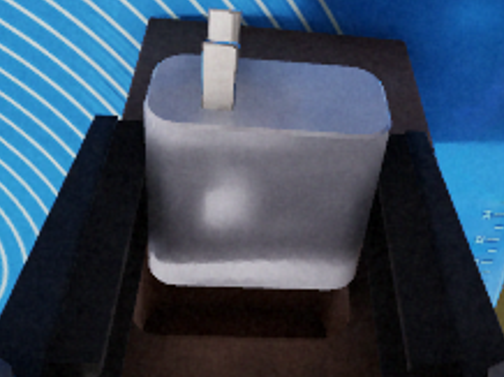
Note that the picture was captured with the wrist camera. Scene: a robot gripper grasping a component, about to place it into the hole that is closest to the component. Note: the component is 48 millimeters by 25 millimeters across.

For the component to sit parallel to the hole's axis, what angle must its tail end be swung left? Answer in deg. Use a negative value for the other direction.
-1.3
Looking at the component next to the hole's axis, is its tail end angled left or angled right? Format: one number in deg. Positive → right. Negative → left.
-1.3
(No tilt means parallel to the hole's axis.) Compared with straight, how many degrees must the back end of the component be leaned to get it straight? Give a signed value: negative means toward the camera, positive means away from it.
-4.3°
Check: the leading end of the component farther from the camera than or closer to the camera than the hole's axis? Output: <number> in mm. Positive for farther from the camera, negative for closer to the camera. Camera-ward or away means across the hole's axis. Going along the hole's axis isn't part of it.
10
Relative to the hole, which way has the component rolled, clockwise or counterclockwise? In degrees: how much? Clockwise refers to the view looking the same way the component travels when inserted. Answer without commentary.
Clockwise, 0.5°
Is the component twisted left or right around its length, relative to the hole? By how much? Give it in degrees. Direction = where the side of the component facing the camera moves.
Left, 0.5°
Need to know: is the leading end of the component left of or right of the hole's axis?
Right
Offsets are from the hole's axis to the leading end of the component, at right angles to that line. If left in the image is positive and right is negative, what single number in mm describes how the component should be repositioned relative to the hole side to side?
+1 mm
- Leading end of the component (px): (255, 245)
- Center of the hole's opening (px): (244, 284)
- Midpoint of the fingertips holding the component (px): (262, 154)
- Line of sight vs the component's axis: 41.5°
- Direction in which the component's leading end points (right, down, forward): [-0.13, 0.82, 0.56]
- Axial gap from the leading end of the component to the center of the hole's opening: 2 mm
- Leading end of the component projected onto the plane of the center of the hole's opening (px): (254, 249)
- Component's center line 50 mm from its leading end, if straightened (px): (277, 84)
